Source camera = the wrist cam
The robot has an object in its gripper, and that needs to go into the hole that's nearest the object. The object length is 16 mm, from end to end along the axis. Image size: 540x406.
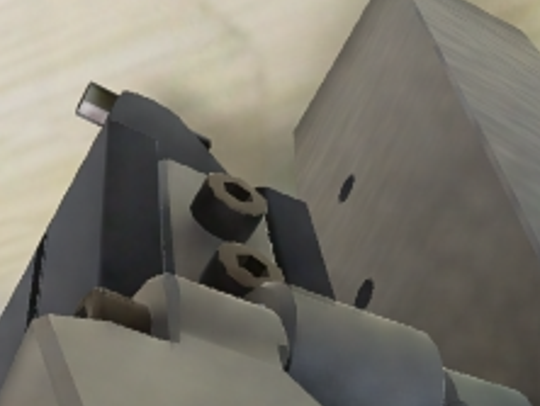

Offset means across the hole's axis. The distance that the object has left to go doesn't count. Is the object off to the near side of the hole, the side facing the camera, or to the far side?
near
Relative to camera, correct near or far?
Far
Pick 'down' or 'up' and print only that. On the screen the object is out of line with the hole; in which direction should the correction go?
down
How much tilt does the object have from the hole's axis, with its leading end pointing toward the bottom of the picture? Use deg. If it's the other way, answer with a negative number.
0
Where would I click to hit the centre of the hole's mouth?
[363, 296]
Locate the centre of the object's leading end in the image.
[203, 156]
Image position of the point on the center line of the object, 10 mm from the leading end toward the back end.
[130, 121]
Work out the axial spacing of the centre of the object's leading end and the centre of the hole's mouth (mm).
28.0
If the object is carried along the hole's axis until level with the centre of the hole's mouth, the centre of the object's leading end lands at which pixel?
[398, 246]
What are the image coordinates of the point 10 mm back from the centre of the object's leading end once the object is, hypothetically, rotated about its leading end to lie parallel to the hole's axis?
[130, 120]
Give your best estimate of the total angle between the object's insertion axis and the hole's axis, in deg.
4
